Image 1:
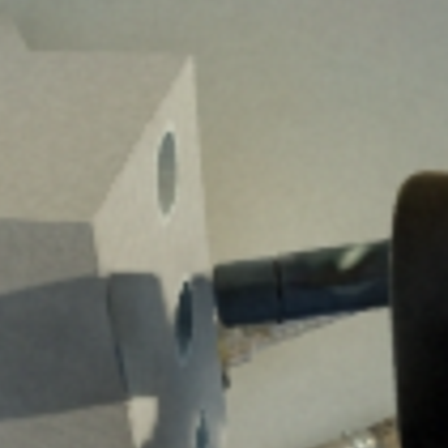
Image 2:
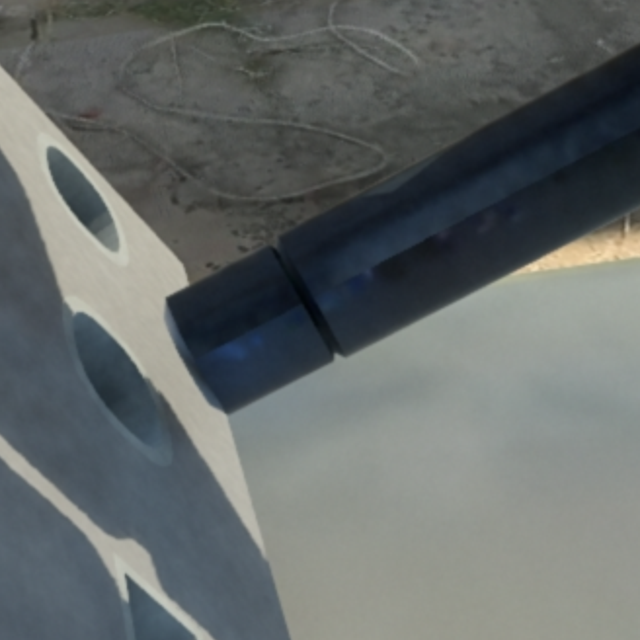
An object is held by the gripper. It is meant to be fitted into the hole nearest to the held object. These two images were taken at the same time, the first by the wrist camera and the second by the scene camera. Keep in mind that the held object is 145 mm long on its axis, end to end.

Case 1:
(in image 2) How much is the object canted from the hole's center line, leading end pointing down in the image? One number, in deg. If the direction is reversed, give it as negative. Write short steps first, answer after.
Leading end at (186, 361)
30 mm back along its center line: (500, 198)
If it were straight, that would be at (489, 173)
The difference has a component of 28.2 px down in the image
At about 12.39 px/mm, that's 28.2 / 12.39 = 2.3 mm
Its tail end leans asin(2.3 / 30) = 4° that way, so its leading end points up in the image
=> -4
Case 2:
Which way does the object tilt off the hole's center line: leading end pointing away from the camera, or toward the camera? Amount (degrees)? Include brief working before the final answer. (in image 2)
If it were straight, the object would be seen about 75° from end-on
It's seen about 85° from end-on
Its tail end leans 85 - 75 = 10° away from the camera, so its leading end points toward the camera
=> Toward, 10°
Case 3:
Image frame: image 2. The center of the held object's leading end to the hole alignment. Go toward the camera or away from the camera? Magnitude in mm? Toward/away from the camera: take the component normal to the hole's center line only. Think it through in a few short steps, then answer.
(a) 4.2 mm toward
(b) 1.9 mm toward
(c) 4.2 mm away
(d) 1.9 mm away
Image 2: leading end at (186, 361), hole at (117, 378)
Image 1: leading end at (215, 297), hole at (184, 319)
Let g be the gap along the axis, d the offset away from image 2's camera, and s the offset downward in image 2
s ≈ 1.9 mm
In image 2 it looks 6.0 mm out along the axis: 0.95 g + 0.31 d = 6.0
In image 1 it looks -4.2 mm across the axis (down is positive): -1.0 d = -4.2
Solving: g = 4.9 mm, d = 4.2 mm
=> a
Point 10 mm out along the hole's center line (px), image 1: (240, 322)
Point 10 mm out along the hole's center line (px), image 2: (213, 318)
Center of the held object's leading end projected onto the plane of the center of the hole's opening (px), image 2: (141, 389)
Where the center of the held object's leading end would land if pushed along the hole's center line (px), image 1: (188, 295)
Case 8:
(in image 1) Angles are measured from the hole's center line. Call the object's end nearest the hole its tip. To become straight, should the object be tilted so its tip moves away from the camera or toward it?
It should be tilted so its tip moves away from the camera.
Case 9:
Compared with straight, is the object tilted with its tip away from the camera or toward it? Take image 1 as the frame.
It's tilted with its tip toward the camera.
